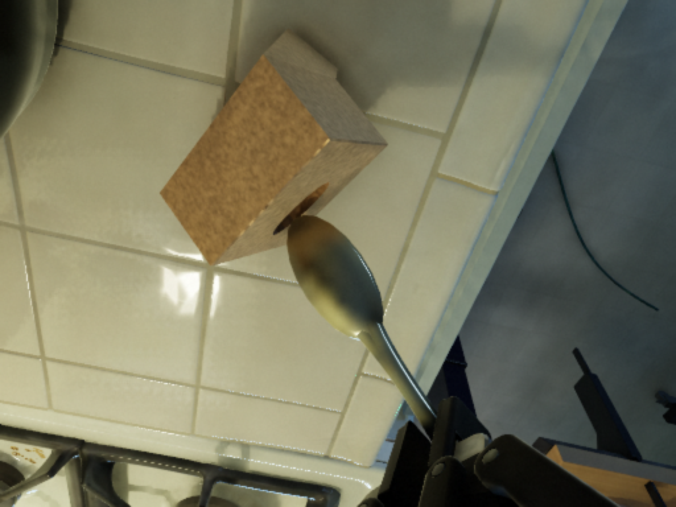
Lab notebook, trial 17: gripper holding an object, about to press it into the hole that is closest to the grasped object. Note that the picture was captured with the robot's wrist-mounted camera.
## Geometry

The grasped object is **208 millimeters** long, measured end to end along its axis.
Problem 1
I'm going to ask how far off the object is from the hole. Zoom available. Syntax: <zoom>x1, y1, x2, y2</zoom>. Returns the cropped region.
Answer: <zoom>160, 137, 530, 507</zoom>
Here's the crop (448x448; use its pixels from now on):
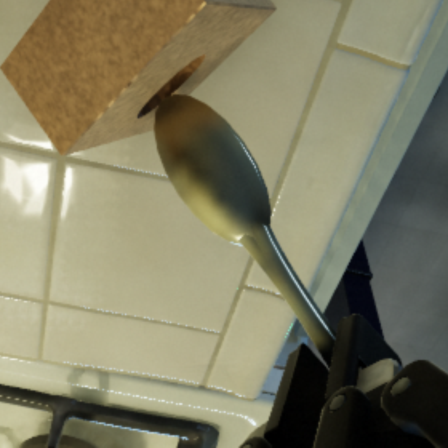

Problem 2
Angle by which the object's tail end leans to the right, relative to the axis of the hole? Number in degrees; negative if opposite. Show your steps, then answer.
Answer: Leading end at (162, 99)
50 mm back along its center line: (242, 218)
If it were straight, that would be at (248, 214)
The difference has a component of 6.5 px to the left
At about 3.0 px/mm, that's 6.5 / 3.0 = 2.2 mm
Its tail end leans asin(2.2 / 50) = 3° that way, so its leading end points to the right
Answer: -3

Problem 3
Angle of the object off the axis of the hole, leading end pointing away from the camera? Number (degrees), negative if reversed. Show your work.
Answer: If it were straight, the object would be seen about 75° from end-on
It's seen about 69° from end-on
Its tail end leans 75 - 69 = 6° nearer to the camera, so its leading end points further from the camera
Answer: 6

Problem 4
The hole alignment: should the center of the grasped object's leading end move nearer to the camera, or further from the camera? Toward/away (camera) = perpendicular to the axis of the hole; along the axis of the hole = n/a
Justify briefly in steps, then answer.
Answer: Leading end at (162, 99), hole at (170, 87)
Gap along the axis ≈ 0.1 mm
Pushed straight in, it lands at (162, 99)
Its miss has a component of 4.4 px further from the camera
Scale that way ≈ 0.78 px/mm
Offset = 4.4 / 0.78 = 5.6 mm
Answer: Nearer
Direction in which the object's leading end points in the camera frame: [-0.55, -0.80, 0.24]
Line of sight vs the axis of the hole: 74°
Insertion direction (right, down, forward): [-0.60, -0.79, 0.15]
